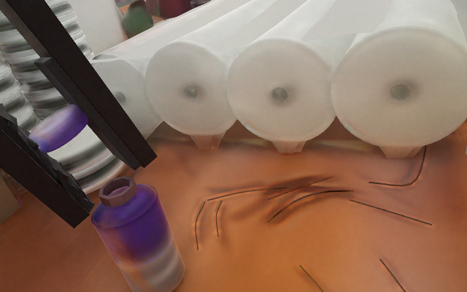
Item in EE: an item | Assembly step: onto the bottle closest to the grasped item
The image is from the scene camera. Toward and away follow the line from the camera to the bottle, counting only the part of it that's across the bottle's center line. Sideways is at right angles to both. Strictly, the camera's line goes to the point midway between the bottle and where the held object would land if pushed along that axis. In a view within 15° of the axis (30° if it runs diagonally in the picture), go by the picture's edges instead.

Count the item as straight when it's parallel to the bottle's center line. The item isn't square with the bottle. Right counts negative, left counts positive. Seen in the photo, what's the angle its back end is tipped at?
14°

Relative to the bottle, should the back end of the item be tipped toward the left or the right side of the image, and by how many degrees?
Toward the right side, 14 degrees

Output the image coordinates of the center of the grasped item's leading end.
(66, 136)

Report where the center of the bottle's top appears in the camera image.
(116, 186)

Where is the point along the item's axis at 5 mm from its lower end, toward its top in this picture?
(56, 124)

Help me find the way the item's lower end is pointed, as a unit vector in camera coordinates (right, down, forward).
[0.43, 0.73, 0.53]

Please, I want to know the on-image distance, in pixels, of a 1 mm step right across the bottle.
2.9

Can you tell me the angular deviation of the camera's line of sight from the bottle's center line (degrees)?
60 deg

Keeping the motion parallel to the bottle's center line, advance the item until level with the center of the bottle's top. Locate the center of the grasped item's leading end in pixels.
(95, 190)

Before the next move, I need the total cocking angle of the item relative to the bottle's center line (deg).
15 deg
